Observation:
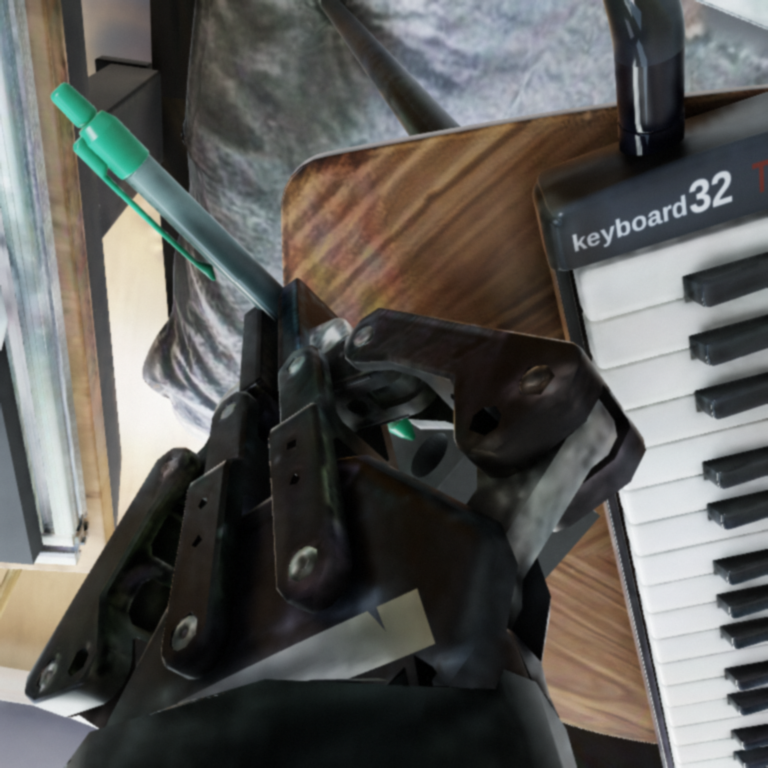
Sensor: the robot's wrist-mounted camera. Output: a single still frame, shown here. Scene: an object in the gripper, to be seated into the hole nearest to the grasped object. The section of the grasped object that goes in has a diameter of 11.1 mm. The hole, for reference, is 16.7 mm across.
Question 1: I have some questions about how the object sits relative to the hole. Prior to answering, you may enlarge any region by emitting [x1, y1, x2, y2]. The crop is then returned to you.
[360, 400, 480, 520]
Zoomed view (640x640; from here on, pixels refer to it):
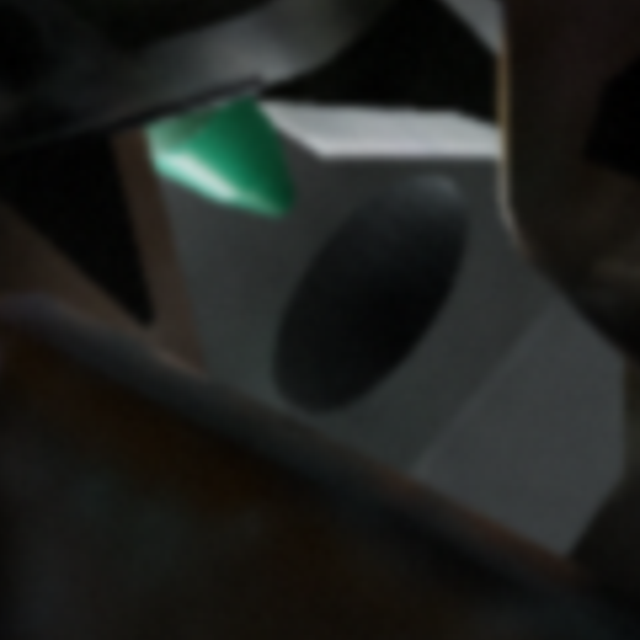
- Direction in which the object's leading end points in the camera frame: [0.58, 0.59, 0.55]
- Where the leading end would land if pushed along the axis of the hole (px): (321, 230)
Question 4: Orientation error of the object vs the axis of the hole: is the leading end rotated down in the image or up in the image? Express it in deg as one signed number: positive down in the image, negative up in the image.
6
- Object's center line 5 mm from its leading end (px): (239, 159)
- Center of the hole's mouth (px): (368, 293)
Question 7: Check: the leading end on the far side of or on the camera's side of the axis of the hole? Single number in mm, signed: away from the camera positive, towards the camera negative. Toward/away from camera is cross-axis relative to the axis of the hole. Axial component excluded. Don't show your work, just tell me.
9.6
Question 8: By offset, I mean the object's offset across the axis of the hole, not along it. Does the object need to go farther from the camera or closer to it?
Closer to the camera, by 9.6 mm.
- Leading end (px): (284, 203)
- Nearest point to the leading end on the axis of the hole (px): (330, 265)
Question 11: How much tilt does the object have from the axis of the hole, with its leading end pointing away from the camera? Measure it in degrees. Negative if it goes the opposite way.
12
